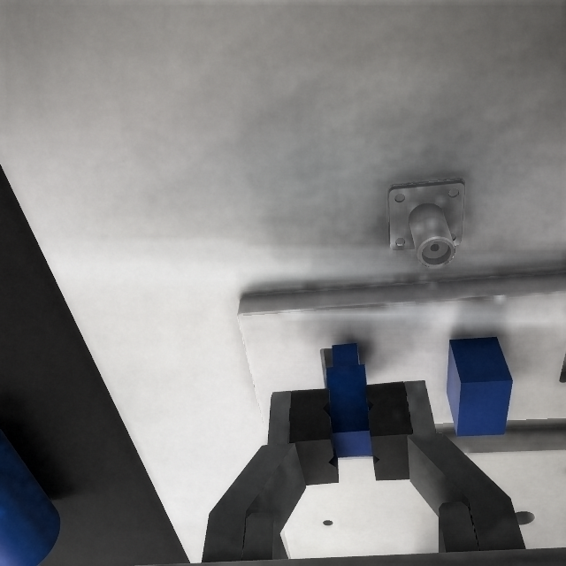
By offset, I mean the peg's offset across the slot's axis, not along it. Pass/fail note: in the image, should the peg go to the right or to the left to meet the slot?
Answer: To the left
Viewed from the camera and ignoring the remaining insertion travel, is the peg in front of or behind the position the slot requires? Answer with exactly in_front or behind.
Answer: in_front
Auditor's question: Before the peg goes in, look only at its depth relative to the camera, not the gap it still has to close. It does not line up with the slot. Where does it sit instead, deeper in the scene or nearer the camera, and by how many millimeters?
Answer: Nearer the camera, 4.7 mm
